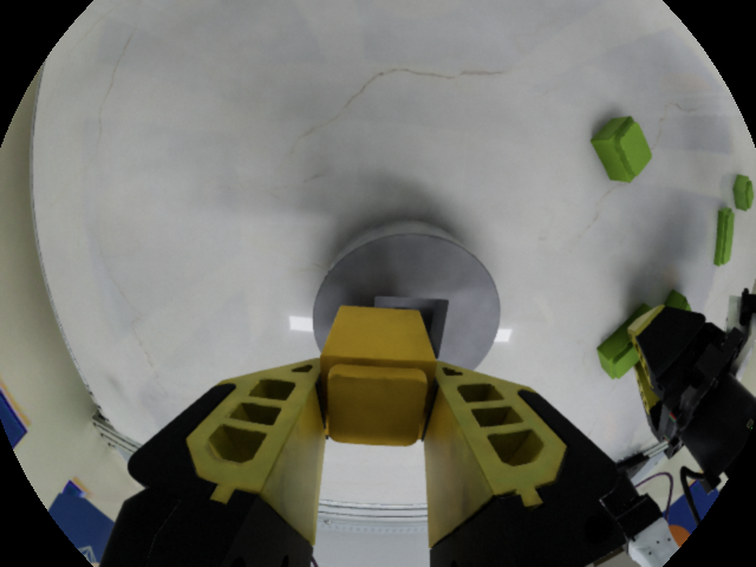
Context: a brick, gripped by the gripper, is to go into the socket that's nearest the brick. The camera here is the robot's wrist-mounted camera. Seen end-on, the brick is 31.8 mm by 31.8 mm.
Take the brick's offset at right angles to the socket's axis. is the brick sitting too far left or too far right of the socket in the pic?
too far left
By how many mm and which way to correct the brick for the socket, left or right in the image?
14.1 mm right
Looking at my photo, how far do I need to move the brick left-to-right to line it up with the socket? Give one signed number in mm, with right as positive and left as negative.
+14.1 mm
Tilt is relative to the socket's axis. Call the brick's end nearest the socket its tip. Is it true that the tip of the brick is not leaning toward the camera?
Yes
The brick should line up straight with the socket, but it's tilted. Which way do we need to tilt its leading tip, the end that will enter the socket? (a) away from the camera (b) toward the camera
b
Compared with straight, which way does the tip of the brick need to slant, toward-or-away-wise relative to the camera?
Toward the camera
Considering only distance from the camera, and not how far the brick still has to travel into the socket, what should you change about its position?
Move it farther from the camera
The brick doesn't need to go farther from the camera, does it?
Yes, it does.
